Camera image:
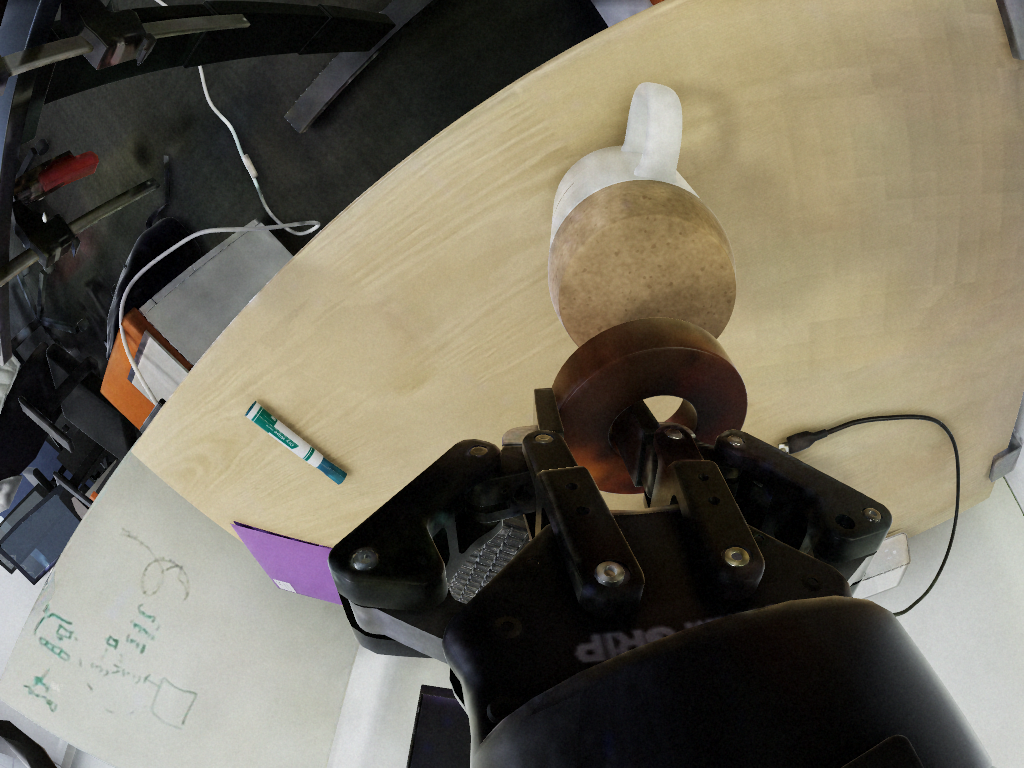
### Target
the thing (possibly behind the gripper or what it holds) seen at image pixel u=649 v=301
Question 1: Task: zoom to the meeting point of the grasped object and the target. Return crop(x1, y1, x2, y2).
crop(470, 180, 840, 550)
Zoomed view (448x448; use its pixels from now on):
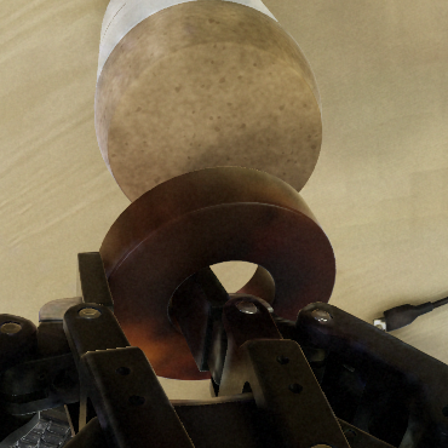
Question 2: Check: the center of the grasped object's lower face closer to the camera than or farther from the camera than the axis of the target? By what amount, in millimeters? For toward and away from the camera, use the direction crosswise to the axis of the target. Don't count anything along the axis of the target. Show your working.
Leading end at [209, 264], target at [216, 146]
Gap along the axis ≈ 28.1 mm
Pushed straight on, it lands at [201, 213]
Its miss has a component of 62.1 px farther from the camera
Scale that way ≈ 2.36 px/mm
Offset = 62.1 / 2.36 = 26.3 mm
Answer: 26.3 mm farther
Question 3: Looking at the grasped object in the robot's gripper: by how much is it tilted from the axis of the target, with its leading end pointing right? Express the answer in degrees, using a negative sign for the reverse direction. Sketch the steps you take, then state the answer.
Leading end at [209, 264]
10 mm back along its center line: [216, 285]
If it were straight, that would be at [212, 285]
The difference has a component of 4.1 px right
At about 3.14 px/mm, that's 4.1 / 3.14 = 1.3 mm
Its back end leans asin(1.3 / 10) = 7° that way, so its leading end points left
Answer: -7
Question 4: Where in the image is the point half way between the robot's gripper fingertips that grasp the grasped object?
[136, 279]
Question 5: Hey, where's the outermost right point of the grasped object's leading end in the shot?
[315, 233]
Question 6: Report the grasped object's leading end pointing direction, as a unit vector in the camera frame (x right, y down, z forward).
[-0.01, -0.63, 0.78]
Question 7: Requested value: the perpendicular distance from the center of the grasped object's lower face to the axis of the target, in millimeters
28.3
